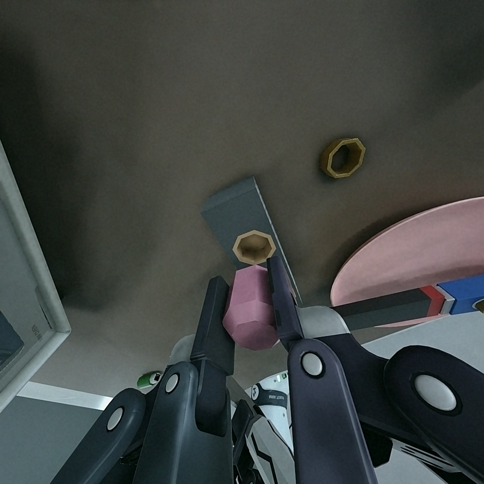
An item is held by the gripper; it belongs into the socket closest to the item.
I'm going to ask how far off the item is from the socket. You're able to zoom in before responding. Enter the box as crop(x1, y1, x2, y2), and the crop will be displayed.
crop(160, 170, 360, 370)
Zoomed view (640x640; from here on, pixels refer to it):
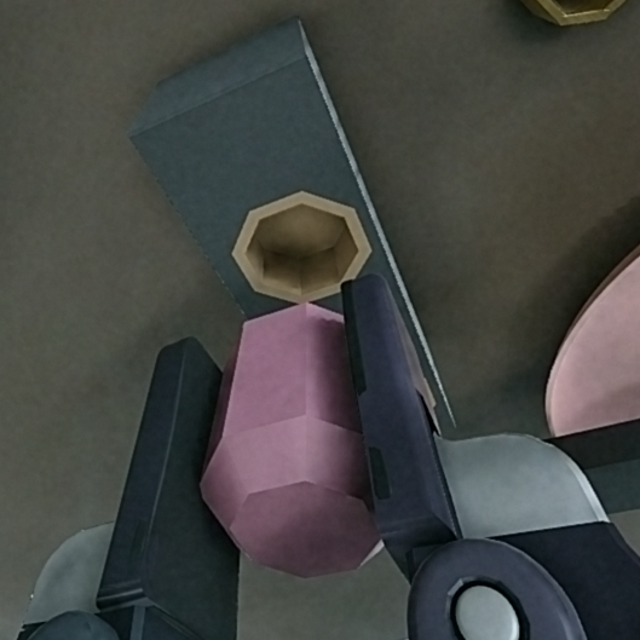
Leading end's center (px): (305, 371)
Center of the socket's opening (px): (301, 252)
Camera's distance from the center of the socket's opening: 13.8 cm
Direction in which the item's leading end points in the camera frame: [0.08, -0.43, 0.90]
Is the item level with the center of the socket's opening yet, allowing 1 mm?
No
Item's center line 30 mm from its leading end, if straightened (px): (319, 552)
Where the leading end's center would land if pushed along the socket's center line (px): (295, 221)
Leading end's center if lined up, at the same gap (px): (314, 406)
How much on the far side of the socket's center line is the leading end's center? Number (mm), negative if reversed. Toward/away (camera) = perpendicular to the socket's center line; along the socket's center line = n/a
-10
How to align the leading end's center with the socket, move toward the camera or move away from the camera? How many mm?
Away, 10 mm
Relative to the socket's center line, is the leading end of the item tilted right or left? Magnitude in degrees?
Right, 3.0 deg
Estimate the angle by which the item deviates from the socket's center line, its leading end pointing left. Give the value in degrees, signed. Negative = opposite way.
-3.0
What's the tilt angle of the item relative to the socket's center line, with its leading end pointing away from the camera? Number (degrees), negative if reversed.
8.5
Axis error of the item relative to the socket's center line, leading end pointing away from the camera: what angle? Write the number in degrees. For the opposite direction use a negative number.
8.5
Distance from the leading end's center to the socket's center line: 10 mm
